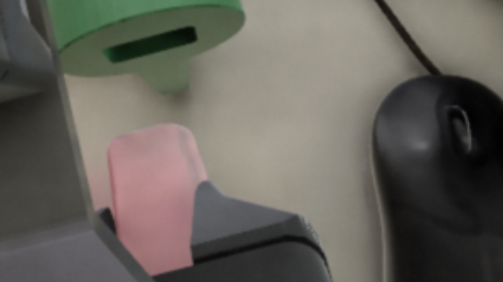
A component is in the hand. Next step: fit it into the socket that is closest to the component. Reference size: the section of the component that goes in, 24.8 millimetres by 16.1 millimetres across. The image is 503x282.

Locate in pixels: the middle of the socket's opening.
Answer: (151, 45)
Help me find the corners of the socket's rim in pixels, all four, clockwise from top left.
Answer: (100, 49), (194, 24), (198, 41), (112, 64)
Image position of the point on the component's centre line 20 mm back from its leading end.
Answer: (163, 202)
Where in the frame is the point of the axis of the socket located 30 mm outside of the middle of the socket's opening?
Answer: (175, 144)
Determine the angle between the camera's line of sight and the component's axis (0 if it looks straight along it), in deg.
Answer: 82
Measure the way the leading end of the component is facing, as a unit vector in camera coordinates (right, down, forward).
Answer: [-0.24, -0.92, 0.31]
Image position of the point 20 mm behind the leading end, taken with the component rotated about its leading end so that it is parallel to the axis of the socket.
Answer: (163, 202)
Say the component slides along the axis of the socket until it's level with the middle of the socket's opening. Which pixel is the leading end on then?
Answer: (128, 50)
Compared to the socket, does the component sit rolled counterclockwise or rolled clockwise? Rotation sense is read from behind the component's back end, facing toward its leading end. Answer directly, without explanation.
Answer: counterclockwise
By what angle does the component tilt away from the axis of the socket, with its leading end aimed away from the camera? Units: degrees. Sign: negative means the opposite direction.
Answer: -1
